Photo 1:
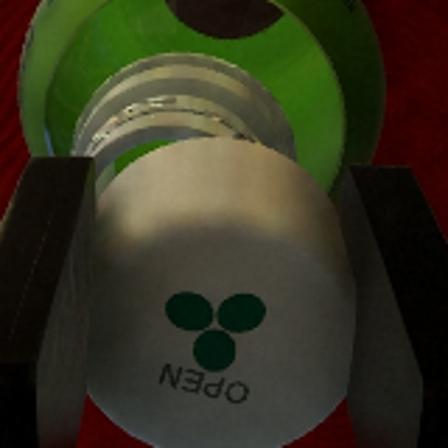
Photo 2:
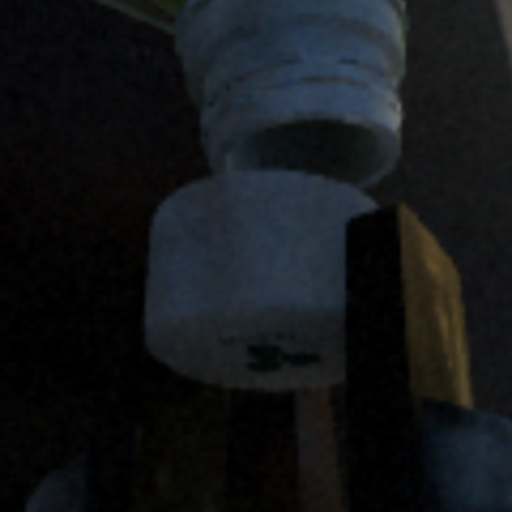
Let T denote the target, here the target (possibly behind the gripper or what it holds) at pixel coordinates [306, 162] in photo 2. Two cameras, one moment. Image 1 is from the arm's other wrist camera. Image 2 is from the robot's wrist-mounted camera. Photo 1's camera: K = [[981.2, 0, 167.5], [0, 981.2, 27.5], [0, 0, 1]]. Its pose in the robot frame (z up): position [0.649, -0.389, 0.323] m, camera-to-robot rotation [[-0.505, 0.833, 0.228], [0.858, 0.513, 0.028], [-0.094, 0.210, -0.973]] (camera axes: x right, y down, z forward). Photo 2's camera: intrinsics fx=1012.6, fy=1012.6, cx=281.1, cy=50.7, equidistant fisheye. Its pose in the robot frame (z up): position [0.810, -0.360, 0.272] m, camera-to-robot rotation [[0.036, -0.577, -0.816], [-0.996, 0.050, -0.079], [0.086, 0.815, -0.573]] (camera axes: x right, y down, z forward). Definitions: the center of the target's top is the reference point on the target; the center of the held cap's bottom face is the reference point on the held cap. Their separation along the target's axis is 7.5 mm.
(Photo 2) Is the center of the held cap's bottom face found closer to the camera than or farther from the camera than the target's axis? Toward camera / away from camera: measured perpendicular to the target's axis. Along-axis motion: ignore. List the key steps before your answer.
Photo 2: leading end at (270, 226), target at (306, 162)
Photo 1: leading end at (214, 252), target at (170, 220)
Let g be the gap along the axis, d the offset away from photo 2's camera, and s the offset to the right in photo 2
s ≈ -5.4 mm
In photo 2 it looks 7.5 mm out along the axis: 0.88 g + 0.48 d + 0.01 s = 7.5
In photo 1 it looks 2.3 mm out along the axis: 0.4 g - 0.89 d - 0.21 s = 2.3
Solving: g = 7.5 mm, d = 2.0 mm
Final answer: farther

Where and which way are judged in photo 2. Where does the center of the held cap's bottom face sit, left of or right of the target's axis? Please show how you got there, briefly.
Leading end at (270, 226), target at (306, 162)
Gap along the axis ≈ 7.5 mm
Pushed straight on, it lands at (265, 174)
Its miss has a component of 41.8 px left
Scale that way ≈ 7.71 px/mm
Offset = 41.8 / 7.71 = 5.4 mm
Final answer: left

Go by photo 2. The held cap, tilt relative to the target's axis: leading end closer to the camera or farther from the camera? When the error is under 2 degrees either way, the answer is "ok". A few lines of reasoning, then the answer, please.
Leading end at (270, 226)
10 mm back along its center line: (268, 297)
If it were straight, that would be at (276, 299)
The difference has a component of 1.8 px closer to the camera
At about 2.92 px/mm, that's 1.8 / 2.92 = 0.6 mm
Its tail end leans asin(0.6 / 10) = 3° that way, so its leading end points farther from the camera
Final answer: farther
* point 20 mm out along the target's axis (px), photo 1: (152, 297)
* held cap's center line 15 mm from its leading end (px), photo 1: (215, 329)
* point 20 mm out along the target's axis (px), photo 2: (322, 307)
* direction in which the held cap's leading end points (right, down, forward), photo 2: [0.01, -0.78, 0.62]
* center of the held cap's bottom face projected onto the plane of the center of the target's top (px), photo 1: (217, 225)
